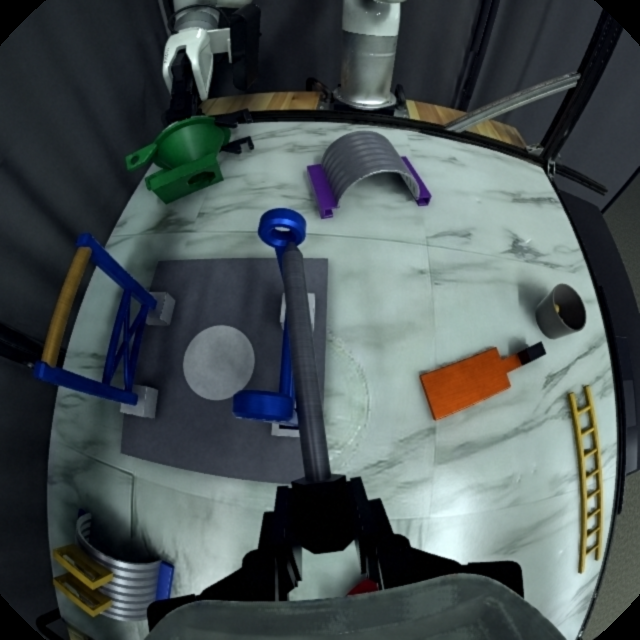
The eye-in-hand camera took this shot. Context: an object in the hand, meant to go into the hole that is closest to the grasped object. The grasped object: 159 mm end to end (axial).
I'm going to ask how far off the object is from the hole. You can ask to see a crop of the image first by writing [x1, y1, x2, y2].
[250, 210, 350, 310]
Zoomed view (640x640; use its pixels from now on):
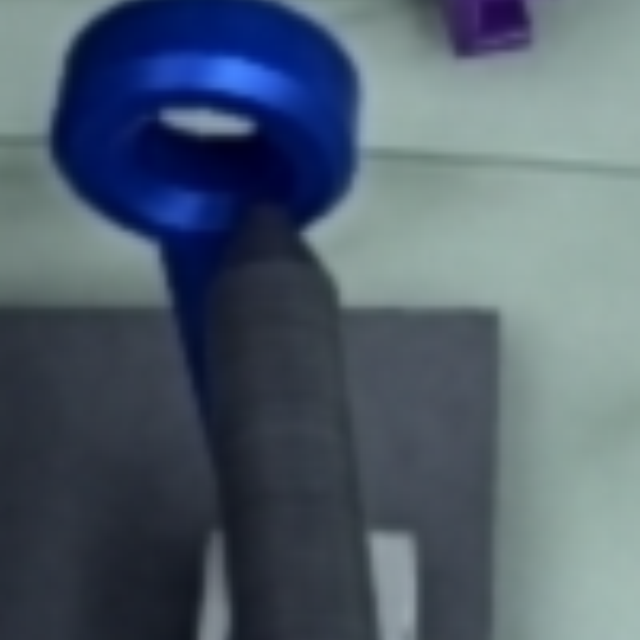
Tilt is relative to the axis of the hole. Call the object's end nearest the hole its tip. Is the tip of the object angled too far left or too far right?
Too far left
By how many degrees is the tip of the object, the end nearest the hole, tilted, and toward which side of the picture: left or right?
9° to the left
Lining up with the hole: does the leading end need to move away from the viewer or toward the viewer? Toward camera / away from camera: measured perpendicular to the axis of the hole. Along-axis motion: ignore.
toward
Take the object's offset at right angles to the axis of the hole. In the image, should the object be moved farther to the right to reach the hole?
No
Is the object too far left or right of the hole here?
right
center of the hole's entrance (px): (199, 173)
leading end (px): (262, 213)
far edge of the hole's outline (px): (194, 226)
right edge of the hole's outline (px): (291, 183)
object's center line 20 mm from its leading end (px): (281, 402)
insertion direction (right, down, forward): [0.04, -0.93, 0.37]
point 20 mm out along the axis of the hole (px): (174, 358)
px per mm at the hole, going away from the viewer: 6.7
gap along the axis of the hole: 2.5 mm
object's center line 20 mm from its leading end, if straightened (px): (242, 401)
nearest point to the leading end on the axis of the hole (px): (196, 195)
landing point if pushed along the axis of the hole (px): (265, 191)
